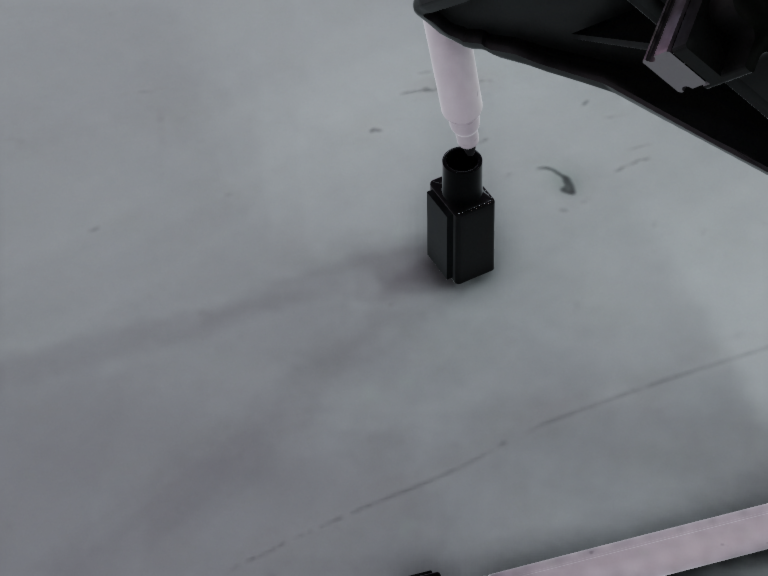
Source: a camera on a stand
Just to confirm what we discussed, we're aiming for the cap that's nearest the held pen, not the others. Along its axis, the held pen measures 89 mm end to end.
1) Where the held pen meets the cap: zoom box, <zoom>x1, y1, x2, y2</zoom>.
<zoom>410, 10, 610, 210</zoom>
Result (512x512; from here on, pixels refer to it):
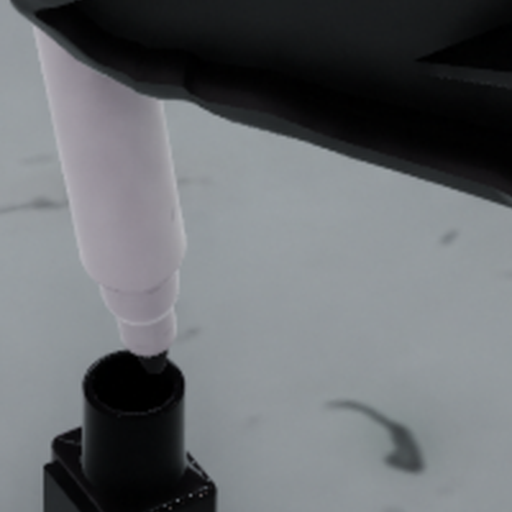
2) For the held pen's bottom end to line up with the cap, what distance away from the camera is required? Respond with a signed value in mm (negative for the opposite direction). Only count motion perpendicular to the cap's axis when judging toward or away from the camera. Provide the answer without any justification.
1.4
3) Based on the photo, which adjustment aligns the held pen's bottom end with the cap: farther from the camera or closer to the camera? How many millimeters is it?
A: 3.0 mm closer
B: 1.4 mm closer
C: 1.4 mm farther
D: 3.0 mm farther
C
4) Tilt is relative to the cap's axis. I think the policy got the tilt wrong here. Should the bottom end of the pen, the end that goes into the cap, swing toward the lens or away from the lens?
toward
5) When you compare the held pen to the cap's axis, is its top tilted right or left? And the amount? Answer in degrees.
Left, 6 degrees
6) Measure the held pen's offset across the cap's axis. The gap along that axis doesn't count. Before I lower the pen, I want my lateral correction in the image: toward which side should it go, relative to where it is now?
The left.
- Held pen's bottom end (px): (155,366)
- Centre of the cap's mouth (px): (133,383)
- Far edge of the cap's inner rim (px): (133,354)
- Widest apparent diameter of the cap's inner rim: 83 px
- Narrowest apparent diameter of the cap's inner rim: 57 px
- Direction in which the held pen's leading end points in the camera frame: [0.14, 0.50, 0.86]
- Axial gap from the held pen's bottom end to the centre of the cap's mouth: 3.4 mm
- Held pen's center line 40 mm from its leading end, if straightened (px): (156,15)
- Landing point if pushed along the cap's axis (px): (155,394)
